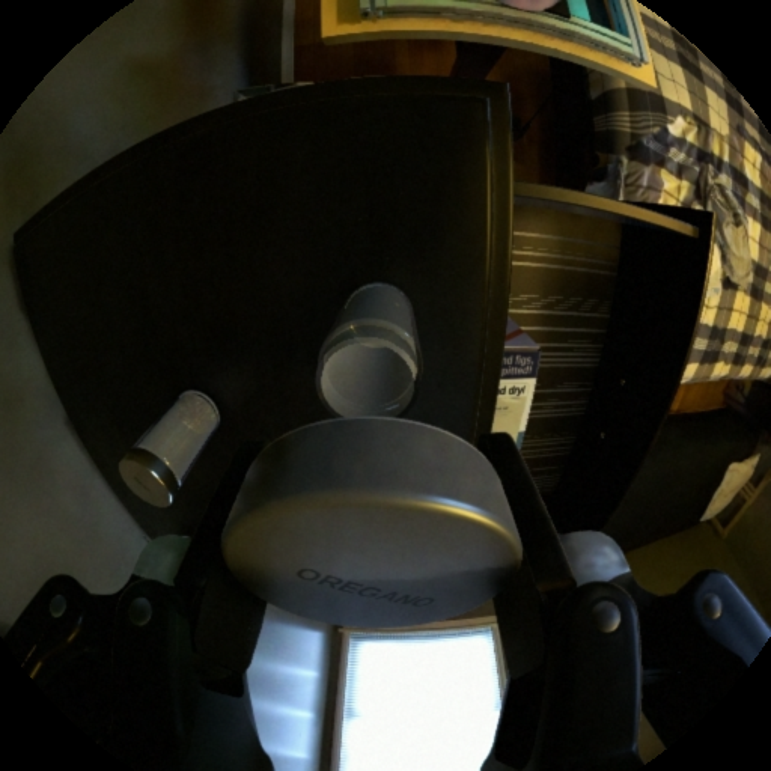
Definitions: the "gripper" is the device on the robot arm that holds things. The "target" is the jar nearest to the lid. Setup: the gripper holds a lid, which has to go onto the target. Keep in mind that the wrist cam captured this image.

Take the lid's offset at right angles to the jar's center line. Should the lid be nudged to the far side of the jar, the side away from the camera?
Yes

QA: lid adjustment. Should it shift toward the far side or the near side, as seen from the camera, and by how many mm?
Far side, 14.9 mm

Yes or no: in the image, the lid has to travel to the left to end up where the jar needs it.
Yes

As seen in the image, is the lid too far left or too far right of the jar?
Too far right

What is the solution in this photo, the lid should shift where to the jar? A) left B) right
A
